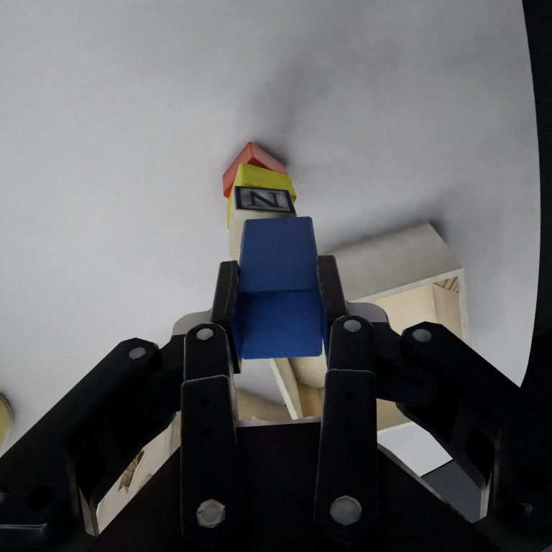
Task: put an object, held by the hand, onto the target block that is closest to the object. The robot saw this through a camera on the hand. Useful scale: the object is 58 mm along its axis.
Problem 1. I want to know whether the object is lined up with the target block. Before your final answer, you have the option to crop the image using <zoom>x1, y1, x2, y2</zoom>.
<zoom>180, 160, 430, 410</zoom>
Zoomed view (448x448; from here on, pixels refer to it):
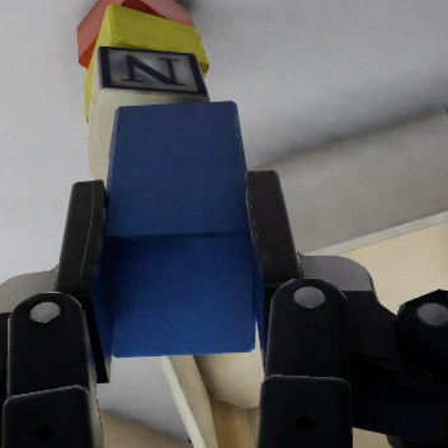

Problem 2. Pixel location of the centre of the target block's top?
(149, 141)

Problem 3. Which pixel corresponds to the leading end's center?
(177, 156)

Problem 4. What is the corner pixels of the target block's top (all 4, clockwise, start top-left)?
(100, 87), (211, 96), (194, 191), (89, 184)

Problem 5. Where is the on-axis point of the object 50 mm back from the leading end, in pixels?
(179, 274)

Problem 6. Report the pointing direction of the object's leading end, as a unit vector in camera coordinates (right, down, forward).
[0.00, -0.52, 0.85]

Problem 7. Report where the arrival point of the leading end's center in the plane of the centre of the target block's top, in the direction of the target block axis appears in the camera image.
(168, 114)

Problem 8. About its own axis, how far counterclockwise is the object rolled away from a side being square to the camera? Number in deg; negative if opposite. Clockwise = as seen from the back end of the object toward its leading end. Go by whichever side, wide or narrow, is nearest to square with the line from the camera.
2

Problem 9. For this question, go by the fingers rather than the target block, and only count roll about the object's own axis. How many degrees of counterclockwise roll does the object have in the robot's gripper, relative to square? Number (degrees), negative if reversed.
-1

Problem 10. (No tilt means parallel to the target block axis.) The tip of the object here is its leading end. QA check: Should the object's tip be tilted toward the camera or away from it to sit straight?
The tip should be tilted 3° toward the camera.

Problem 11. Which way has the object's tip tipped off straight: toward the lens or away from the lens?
Away from the lens, by 3°.

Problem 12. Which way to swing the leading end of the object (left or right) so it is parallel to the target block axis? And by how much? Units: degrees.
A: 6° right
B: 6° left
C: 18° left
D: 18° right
B

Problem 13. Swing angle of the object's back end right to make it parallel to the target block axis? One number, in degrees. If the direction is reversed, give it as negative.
6

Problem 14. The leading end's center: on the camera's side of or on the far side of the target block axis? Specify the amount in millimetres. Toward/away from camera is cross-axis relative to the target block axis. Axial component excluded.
Camera's side, 7 mm

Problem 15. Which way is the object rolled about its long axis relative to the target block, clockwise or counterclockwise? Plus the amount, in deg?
Counterclockwise, 11°

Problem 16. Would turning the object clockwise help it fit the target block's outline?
Yes.
